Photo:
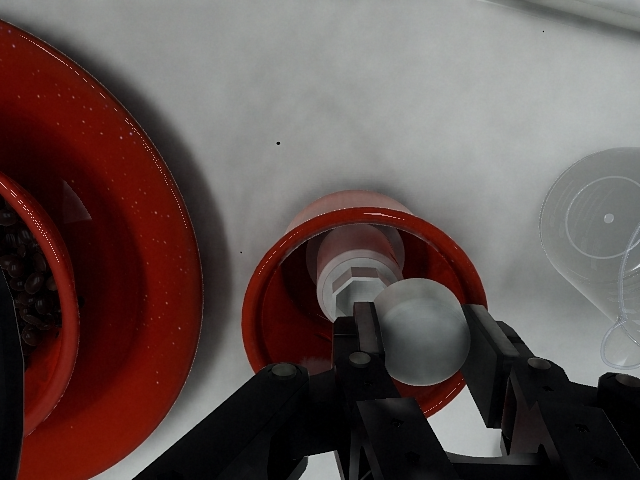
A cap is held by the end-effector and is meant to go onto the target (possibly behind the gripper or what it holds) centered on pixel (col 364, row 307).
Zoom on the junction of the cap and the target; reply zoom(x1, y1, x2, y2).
zoom(260, 170, 520, 430)
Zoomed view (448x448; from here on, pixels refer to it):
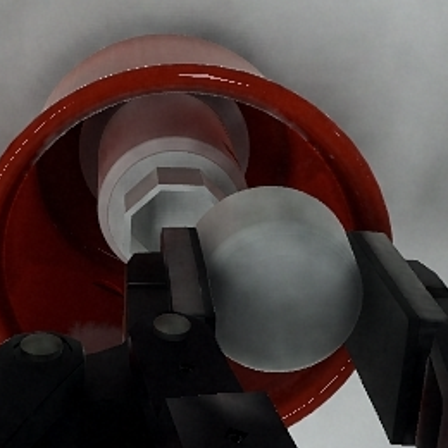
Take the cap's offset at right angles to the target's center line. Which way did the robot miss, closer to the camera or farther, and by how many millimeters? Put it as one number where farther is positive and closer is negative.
-2 mm
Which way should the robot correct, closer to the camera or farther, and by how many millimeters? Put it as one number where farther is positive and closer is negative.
+2 mm
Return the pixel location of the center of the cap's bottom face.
(266, 264)
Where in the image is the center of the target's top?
(179, 236)
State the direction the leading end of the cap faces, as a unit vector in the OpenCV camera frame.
[0.02, -0.28, 0.96]
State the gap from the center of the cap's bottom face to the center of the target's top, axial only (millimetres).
28
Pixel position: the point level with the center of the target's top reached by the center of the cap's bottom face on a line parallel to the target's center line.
(246, 211)
